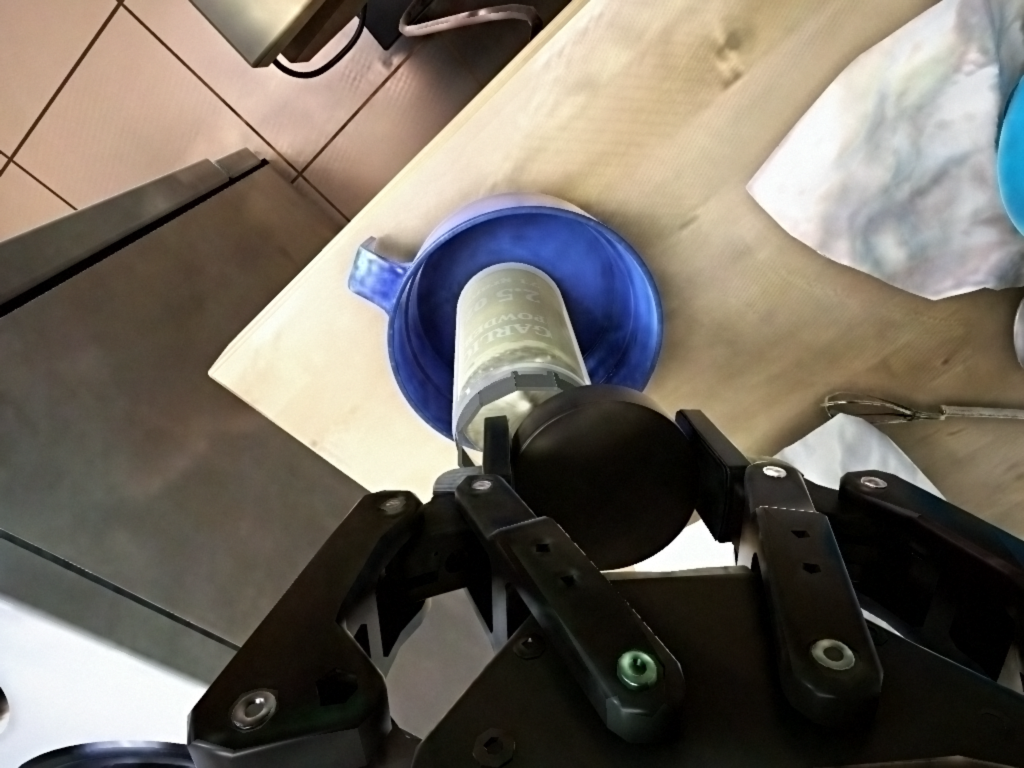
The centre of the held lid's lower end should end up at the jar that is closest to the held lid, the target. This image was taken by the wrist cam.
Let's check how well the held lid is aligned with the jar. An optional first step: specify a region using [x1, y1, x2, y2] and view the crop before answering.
[400, 320, 790, 710]
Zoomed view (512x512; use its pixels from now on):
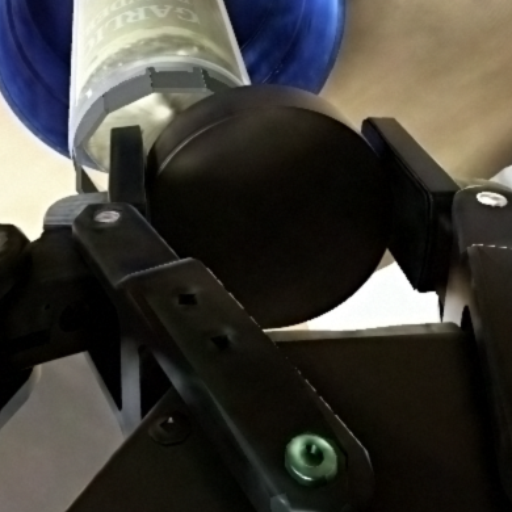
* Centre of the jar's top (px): (171, 169)
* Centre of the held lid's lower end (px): (257, 193)
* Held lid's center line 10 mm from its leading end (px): (266, 216)
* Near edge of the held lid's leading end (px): (232, 84)
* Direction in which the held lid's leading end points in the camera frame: [-0.06, -0.33, 0.94]
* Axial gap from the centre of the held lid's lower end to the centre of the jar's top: 14.5 mm
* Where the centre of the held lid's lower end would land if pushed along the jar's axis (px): (244, 154)
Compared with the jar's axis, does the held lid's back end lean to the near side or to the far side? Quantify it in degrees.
11 degrees to the near side
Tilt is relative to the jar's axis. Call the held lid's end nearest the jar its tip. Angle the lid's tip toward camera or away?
toward
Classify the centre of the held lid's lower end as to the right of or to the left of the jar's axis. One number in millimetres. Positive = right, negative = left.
+17.5
